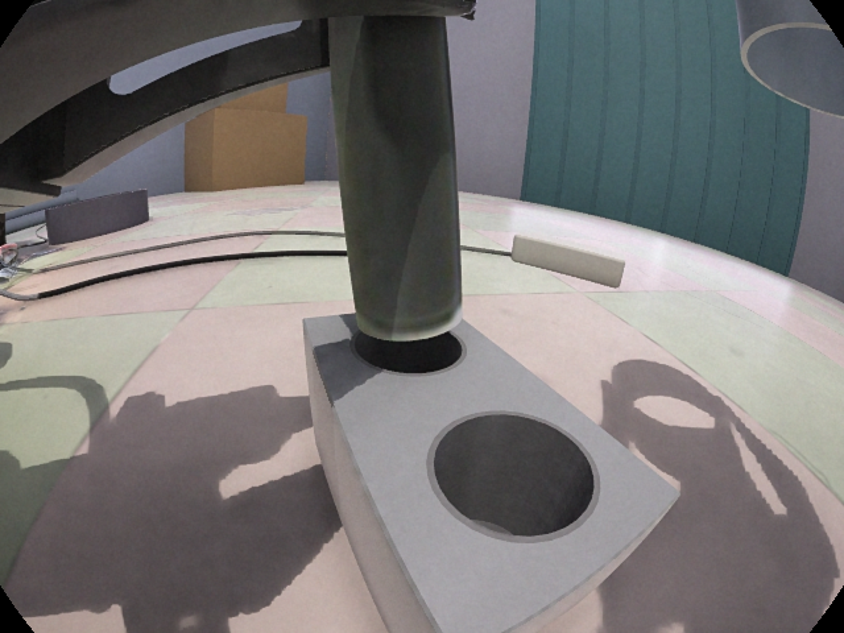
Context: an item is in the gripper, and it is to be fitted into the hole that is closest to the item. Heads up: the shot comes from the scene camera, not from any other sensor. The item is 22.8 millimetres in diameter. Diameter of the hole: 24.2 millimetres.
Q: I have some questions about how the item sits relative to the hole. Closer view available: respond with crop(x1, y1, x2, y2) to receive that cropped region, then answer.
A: crop(180, 0, 690, 510)
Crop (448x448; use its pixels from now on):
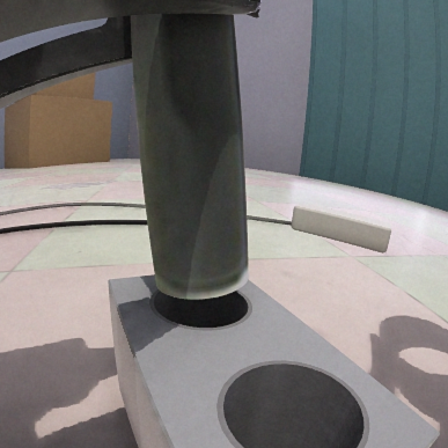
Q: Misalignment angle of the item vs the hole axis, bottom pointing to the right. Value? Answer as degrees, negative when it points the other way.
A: 8
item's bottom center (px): (202, 278)
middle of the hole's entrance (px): (201, 301)
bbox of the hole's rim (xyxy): [153, 282, 248, 327]
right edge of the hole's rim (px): (248, 305)
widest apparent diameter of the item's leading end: 92 px
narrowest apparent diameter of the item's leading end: 37 px
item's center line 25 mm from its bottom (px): (193, 175)
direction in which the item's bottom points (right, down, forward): [0.07, 0.92, 0.40]
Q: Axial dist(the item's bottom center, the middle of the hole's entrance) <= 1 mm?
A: no
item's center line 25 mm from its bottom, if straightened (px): (210, 175)
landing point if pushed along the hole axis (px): (200, 301)
